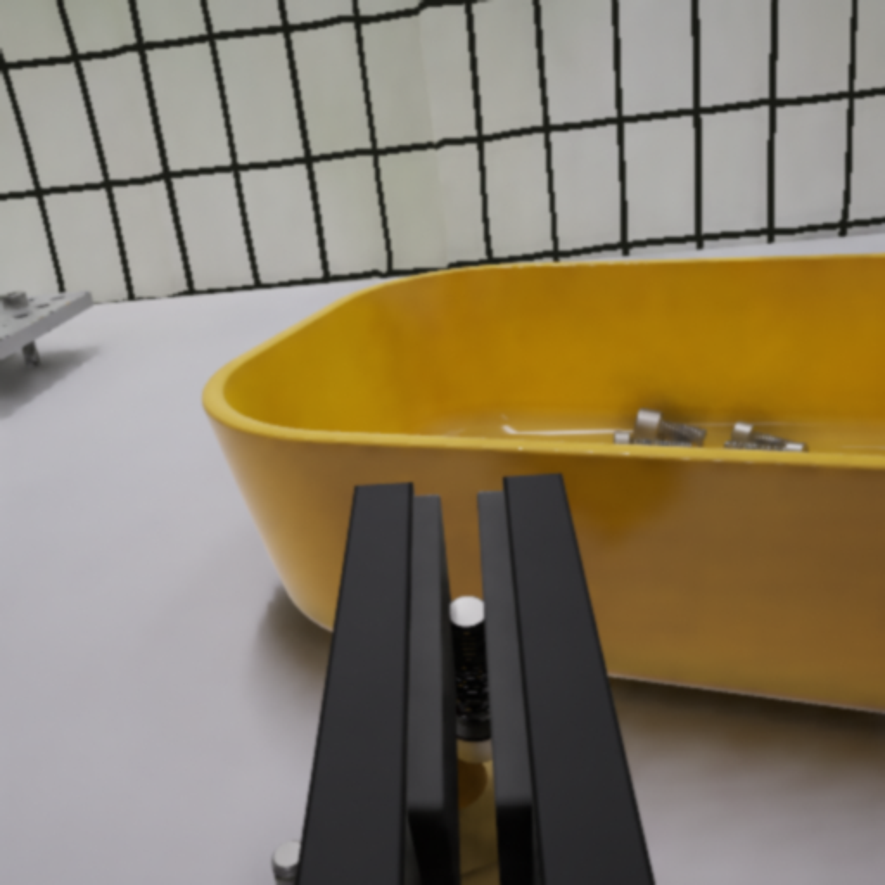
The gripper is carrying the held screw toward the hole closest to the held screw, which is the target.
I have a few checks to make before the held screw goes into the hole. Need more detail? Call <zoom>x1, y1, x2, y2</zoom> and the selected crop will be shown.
<zoom>280, 405, 760, 885</zoom>
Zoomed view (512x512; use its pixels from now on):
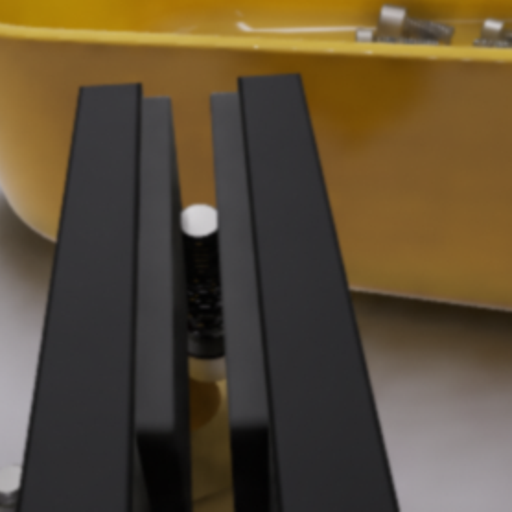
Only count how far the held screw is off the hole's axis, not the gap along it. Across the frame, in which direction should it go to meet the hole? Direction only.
left
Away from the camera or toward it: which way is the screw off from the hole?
toward
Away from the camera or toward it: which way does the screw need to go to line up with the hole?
away
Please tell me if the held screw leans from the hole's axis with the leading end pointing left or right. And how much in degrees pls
0°
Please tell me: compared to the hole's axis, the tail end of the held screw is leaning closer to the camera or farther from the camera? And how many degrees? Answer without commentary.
15° closer
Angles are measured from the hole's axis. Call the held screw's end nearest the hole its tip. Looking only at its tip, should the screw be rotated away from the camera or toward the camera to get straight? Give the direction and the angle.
Toward the camera, 15°
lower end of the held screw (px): [209, 349]
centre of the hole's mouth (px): [178, 399]
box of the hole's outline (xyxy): [135, 367, 221, 434]
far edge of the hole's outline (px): [175, 367]
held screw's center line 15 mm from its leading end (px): [204, 279]
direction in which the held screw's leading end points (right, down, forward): [0.07, 0.79, 0.61]
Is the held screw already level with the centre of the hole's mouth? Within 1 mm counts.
no
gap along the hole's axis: 9.8 mm
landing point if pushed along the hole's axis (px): [215, 405]
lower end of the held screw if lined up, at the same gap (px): [171, 344]
